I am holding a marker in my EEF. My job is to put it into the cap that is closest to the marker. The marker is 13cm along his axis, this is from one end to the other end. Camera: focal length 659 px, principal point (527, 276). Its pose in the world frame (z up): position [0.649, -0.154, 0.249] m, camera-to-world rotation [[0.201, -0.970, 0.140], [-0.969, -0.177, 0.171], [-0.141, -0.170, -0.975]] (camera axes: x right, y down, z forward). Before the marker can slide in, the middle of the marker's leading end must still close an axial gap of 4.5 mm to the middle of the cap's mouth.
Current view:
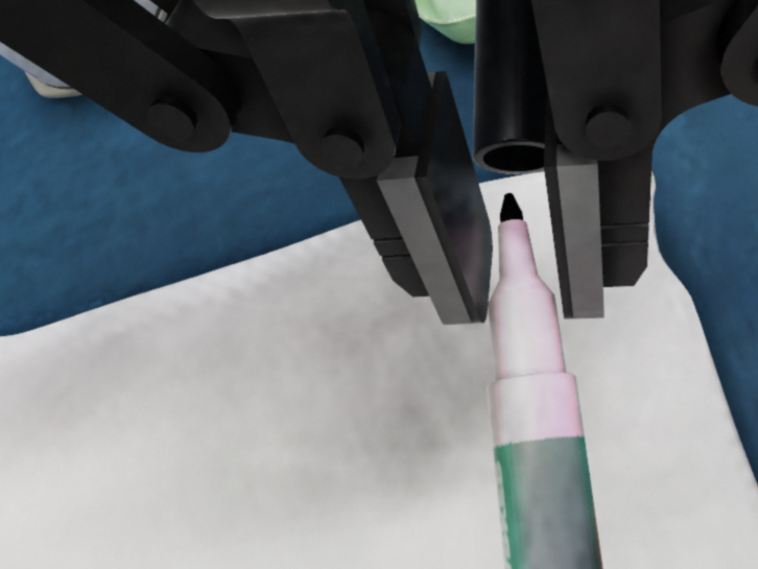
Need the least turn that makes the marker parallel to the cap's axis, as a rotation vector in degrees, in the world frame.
[1, -6, -7]
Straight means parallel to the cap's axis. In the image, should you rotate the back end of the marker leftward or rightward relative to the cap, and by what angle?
Leftward, 5.5°
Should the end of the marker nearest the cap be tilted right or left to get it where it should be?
right
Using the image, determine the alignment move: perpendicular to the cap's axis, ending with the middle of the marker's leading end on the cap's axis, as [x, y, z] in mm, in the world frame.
[0.7, -2.7, 5.7]
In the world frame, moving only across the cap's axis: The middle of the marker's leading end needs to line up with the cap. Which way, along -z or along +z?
+z
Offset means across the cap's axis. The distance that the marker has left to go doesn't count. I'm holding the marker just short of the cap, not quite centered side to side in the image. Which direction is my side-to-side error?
Leftward.
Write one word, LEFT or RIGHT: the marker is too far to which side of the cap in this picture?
LEFT
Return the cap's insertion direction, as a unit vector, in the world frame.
[0.97, 0.23, -0.02]
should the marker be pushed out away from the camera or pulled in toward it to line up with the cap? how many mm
pulled in toward the camera, 6 mm
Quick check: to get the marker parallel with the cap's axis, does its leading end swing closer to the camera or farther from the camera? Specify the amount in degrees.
closer, 6.9°
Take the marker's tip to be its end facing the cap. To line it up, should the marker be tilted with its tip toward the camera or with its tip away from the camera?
Tilt it 6.9° with its tip toward the camera.
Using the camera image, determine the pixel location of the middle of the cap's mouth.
(518, 158)
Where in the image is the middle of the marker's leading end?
(508, 194)
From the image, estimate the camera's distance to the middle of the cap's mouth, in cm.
11.6 cm
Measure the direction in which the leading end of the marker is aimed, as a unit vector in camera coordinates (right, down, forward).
[-0.12, -0.94, 0.31]
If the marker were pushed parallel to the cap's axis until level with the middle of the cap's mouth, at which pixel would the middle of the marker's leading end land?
(508, 171)
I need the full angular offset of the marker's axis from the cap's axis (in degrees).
8.8°
